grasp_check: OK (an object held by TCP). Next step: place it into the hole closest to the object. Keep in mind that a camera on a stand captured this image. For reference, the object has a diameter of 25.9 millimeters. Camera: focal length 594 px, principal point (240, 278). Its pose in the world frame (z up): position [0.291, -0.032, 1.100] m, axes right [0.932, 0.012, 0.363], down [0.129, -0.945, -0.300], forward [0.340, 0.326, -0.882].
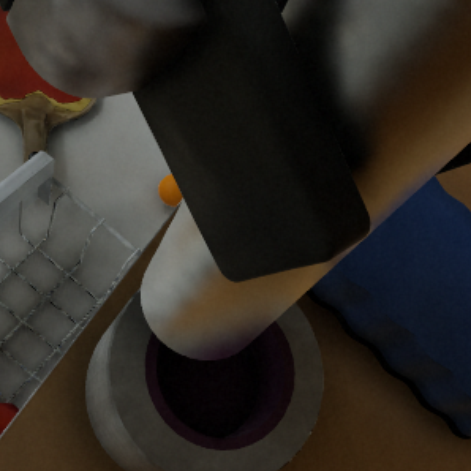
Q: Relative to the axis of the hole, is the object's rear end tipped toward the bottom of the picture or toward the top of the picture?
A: up
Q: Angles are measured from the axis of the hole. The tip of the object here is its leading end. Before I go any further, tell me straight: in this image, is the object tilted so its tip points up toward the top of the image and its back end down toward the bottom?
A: No
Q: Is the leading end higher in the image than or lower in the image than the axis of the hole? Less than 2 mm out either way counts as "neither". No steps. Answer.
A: higher
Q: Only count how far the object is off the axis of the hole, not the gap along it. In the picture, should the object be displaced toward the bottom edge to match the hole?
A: Yes
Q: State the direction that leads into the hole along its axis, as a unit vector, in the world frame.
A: [0.00, 0.00, -1.00]
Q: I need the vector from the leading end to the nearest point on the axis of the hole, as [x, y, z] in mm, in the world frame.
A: [9.0, -11.0, 0.0]
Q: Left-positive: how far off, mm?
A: 9 mm
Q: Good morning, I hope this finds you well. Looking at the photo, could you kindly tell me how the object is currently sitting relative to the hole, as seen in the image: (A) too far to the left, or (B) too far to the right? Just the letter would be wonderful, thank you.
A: A
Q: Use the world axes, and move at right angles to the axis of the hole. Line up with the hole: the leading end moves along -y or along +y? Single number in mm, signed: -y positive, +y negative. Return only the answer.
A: 11
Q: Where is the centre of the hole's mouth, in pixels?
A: (223, 367)
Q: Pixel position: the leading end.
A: (200, 303)
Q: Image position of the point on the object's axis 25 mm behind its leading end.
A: (245, 245)
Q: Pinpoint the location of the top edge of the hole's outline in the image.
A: (223, 302)
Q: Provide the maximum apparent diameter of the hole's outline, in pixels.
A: 138
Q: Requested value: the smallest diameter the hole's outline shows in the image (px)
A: 126
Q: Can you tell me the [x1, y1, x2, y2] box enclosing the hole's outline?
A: [156, 302, 284, 438]
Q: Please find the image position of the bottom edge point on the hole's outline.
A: (222, 438)
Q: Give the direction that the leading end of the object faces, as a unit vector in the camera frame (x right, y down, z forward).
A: [-0.37, 0.44, 0.82]
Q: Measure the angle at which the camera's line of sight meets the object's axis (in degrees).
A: 30
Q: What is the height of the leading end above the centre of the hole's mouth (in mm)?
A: 10
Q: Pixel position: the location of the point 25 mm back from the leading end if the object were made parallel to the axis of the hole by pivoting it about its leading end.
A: (244, 264)
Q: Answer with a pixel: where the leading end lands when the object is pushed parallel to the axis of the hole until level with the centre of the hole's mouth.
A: (186, 315)
